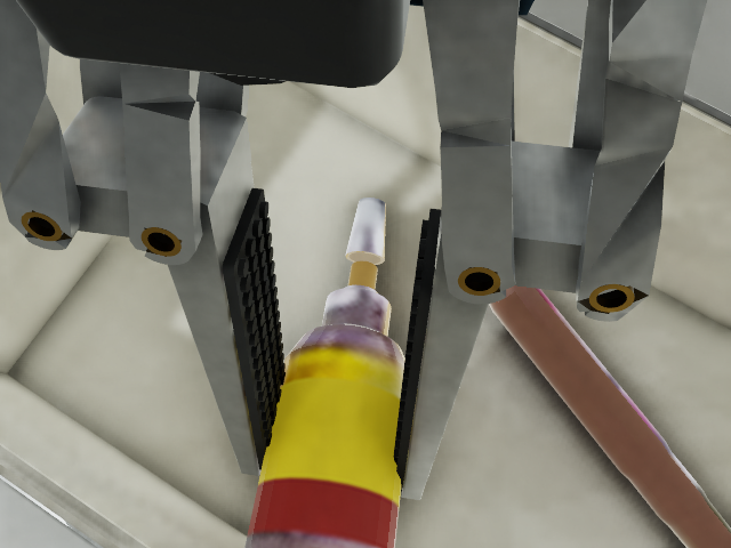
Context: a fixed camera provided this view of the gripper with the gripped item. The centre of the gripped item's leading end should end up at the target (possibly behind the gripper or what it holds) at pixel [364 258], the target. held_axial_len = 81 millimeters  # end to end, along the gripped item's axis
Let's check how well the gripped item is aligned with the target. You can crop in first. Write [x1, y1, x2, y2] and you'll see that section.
[300, 230, 460, 390]
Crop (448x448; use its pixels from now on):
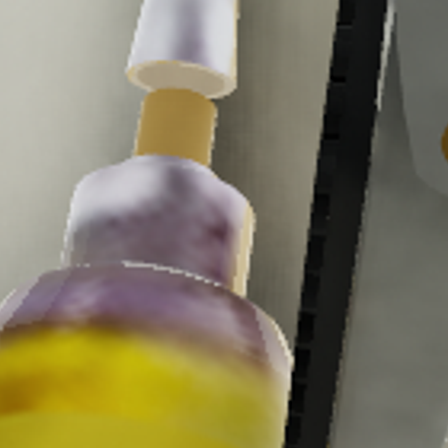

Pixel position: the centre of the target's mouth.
x=180, y=80

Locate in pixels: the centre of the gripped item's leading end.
x=179, y=108

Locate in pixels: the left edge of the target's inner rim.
x=136, y=74

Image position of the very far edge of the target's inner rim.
x=178, y=94

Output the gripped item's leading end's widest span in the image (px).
75 px

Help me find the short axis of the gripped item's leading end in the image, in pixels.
40 px

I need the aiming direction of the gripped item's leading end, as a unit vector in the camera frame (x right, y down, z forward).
[0.13, -0.84, 0.53]

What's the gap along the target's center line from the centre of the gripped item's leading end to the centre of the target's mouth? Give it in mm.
1.6 mm

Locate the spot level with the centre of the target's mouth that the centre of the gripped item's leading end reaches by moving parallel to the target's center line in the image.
x=181, y=93

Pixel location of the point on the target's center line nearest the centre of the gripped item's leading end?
x=178, y=95

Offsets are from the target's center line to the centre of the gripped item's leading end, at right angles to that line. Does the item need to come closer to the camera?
Yes.

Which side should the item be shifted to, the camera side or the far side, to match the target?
The camera side, 3.9 mm.

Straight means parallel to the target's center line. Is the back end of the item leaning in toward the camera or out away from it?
toward

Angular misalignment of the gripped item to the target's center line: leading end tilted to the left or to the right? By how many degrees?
Right, 1°
